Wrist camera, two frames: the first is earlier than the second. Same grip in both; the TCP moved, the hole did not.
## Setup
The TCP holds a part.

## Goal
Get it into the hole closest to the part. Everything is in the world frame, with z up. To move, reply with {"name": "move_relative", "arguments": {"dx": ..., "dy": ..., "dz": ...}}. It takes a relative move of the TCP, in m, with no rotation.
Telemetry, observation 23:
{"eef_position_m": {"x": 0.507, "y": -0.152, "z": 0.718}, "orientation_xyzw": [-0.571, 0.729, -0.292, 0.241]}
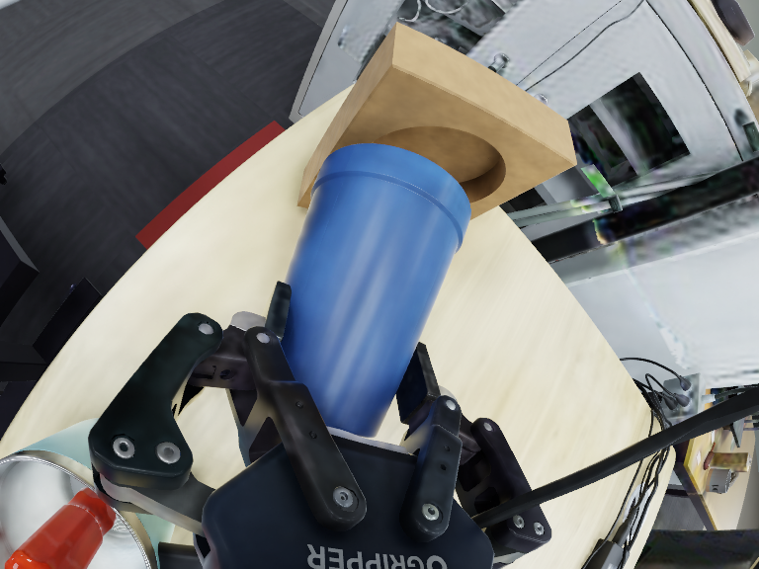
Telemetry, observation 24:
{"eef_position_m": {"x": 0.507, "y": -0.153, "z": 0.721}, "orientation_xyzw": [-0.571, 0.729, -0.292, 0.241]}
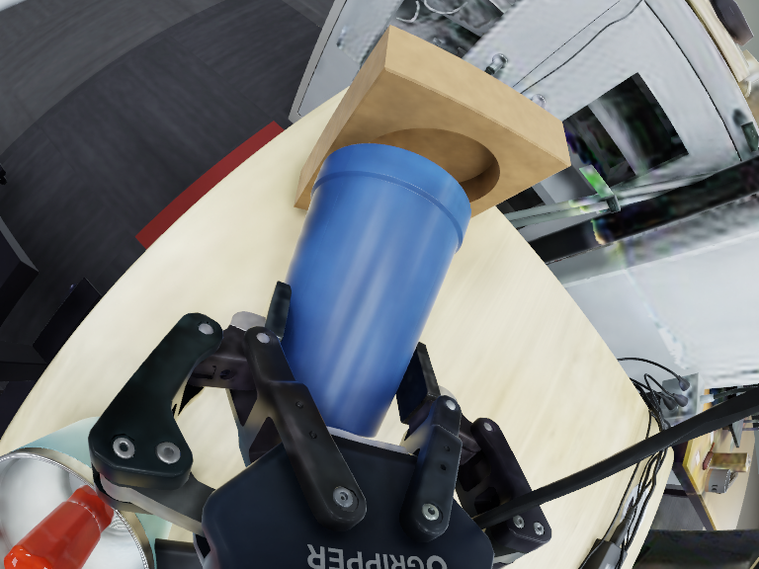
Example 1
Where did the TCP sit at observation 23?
{"x": 0.507, "y": -0.152, "z": 0.718}
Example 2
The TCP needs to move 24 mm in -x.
{"name": "move_relative", "arguments": {"dx": -0.024, "dy": 0.000, "dz": 0.000}}
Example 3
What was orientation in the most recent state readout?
[-0.571, 0.729, -0.292, 0.241]
